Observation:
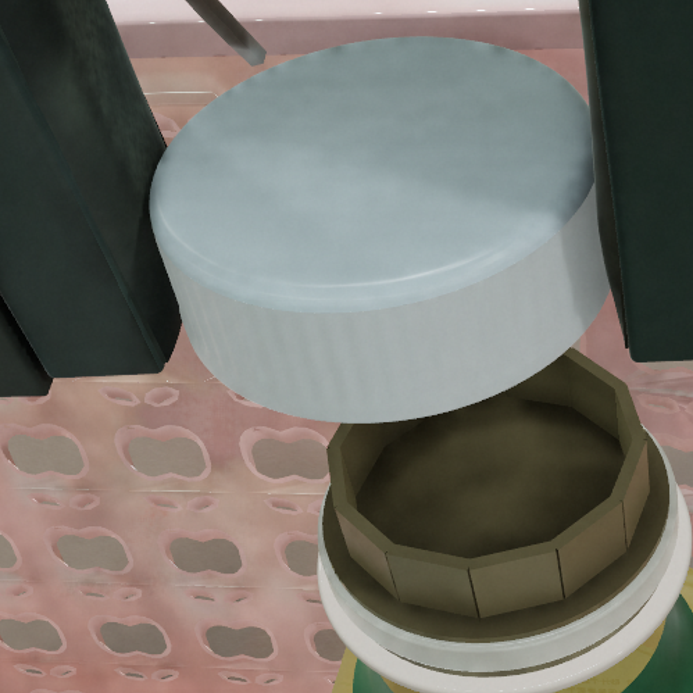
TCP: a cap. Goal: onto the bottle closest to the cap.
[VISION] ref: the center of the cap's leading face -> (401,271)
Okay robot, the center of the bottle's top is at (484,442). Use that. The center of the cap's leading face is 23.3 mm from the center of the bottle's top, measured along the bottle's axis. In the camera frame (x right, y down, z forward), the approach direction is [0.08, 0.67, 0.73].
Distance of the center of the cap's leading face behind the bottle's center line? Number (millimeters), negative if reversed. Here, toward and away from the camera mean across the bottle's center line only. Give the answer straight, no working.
-0.2

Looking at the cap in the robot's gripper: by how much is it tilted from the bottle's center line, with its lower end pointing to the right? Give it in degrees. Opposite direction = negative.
0

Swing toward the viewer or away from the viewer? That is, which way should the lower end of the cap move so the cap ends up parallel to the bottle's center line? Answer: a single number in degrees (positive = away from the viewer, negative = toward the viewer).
-1

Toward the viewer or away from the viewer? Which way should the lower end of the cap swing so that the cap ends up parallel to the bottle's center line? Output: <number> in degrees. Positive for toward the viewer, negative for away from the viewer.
1
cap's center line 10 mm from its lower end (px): (379,178)
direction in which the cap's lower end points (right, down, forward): [0.08, 0.66, 0.75]
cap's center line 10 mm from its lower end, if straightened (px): (379,176)
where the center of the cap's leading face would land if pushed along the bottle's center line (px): (442,452)
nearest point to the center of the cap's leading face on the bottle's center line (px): (449,260)
